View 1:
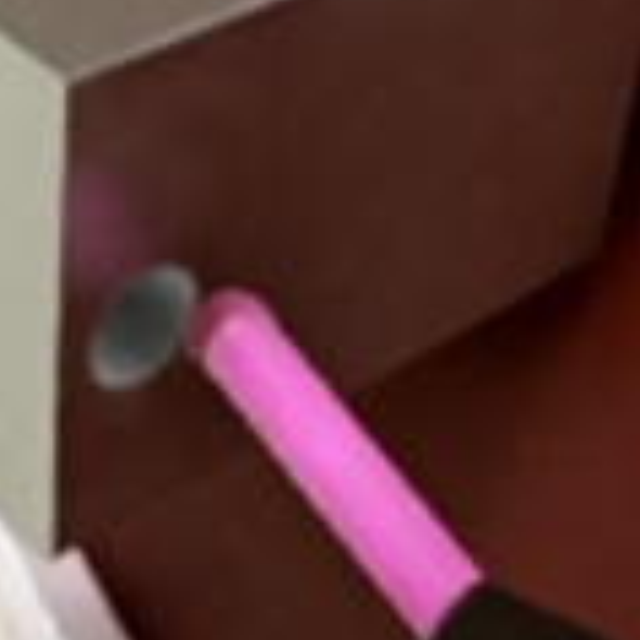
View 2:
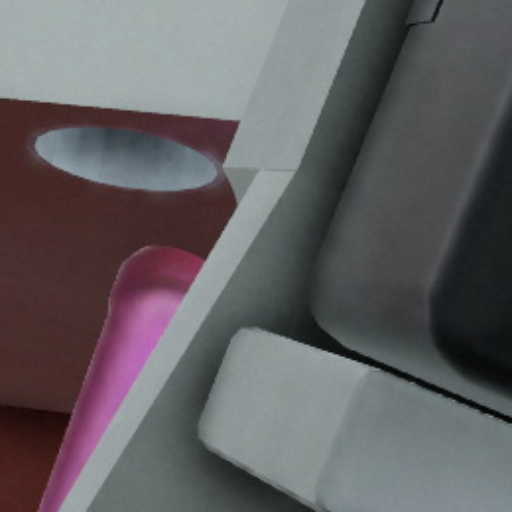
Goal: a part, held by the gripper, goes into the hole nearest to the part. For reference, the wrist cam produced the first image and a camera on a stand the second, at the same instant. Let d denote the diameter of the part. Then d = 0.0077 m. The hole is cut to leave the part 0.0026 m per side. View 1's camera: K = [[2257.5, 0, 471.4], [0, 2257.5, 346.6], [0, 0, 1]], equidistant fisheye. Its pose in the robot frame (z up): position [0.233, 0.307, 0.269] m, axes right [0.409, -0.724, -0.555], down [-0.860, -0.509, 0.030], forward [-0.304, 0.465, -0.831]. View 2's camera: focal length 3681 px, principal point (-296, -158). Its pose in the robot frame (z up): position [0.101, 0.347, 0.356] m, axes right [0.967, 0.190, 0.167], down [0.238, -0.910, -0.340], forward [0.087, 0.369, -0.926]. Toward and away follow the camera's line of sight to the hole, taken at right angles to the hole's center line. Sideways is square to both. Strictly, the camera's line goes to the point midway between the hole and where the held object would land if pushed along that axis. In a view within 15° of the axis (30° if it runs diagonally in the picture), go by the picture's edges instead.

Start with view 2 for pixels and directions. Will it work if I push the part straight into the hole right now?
Not yet. Tilt the part's rear end 10° right and 7° away from the camera, pivoting on its leading end. Move the part 5 mm left and 2 mm towards the camera. Then guide it straight in.
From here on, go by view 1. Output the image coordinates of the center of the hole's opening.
(144, 328)
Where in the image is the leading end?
(216, 315)
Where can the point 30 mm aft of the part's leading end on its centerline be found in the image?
(402, 546)
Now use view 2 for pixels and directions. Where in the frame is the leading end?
(179, 266)
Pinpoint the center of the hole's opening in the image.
(125, 159)
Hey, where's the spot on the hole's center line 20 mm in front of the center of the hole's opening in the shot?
(82, 432)
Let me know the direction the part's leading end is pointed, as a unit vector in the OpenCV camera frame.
[0.36, -0.82, 0.45]
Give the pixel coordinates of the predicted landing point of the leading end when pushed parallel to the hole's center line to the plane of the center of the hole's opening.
(192, 178)
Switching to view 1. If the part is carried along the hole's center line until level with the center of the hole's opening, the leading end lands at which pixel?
(169, 279)
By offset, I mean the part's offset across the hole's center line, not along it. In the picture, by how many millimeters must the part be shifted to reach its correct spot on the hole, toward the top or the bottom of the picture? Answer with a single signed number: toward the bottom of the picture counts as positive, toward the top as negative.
+5 mm
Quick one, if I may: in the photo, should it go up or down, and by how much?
Down, 5 mm
